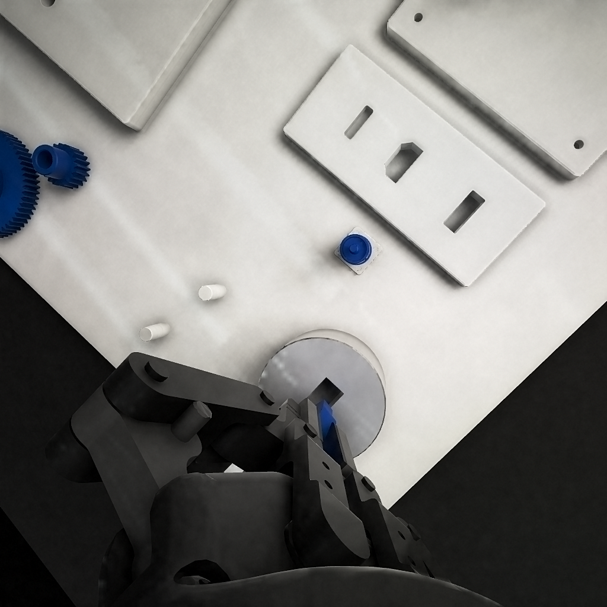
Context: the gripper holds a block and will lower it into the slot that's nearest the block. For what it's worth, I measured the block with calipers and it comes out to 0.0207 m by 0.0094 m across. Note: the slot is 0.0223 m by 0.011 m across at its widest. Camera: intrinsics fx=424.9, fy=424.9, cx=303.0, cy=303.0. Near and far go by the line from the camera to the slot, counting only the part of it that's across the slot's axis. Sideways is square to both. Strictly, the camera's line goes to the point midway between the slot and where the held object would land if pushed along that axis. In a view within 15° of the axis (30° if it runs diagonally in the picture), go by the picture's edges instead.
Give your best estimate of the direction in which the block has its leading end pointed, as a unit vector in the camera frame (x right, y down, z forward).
[0.10, -0.20, 0.97]
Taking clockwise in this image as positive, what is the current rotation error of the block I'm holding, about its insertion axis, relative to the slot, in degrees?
+12.9°
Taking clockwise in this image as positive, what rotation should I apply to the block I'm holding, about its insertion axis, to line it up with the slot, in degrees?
-12.9°
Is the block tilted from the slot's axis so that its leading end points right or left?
Left
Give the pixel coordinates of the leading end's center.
(312, 415)
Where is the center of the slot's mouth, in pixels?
(319, 402)
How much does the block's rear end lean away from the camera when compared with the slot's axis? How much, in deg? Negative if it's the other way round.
+3.8
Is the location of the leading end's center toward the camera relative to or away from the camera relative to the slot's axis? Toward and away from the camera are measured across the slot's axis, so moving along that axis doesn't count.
Away
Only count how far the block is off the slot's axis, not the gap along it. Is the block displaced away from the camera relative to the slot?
Yes
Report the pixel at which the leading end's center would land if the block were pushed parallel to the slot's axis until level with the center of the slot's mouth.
(314, 411)
